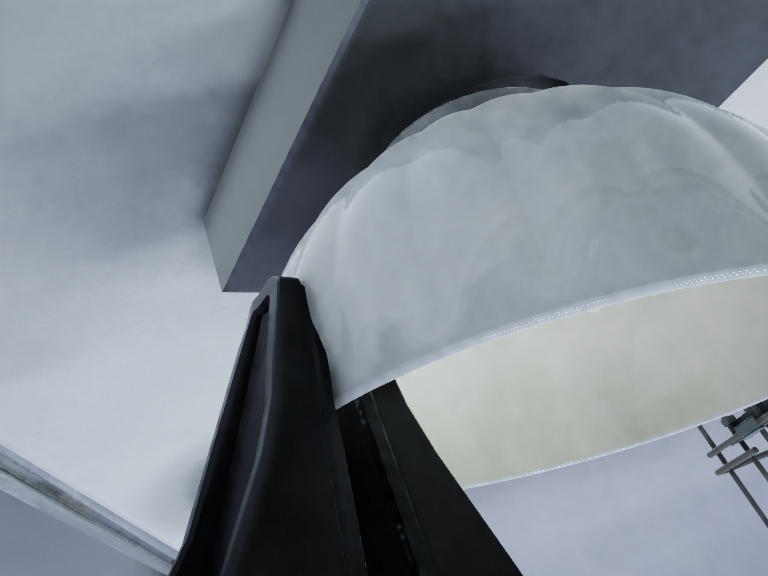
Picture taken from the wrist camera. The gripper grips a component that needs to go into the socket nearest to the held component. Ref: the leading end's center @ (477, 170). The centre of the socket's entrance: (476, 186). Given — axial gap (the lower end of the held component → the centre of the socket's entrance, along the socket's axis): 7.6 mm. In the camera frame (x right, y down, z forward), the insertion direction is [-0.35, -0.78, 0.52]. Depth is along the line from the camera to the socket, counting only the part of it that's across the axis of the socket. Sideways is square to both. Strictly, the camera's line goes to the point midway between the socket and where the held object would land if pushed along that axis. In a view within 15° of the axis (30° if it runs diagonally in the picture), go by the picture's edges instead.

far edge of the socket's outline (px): (510, 238)
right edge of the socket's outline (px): (591, 112)
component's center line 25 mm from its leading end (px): (506, 253)
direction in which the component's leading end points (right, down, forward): [-0.20, -0.86, 0.47]
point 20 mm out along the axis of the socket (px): (509, 238)
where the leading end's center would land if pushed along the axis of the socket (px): (464, 151)
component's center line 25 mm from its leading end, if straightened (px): (524, 244)

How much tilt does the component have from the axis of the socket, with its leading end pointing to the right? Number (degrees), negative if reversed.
10

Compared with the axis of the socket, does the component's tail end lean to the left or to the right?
left

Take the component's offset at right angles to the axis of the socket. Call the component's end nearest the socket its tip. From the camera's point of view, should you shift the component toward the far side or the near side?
The far side
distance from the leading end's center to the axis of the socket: 16 mm
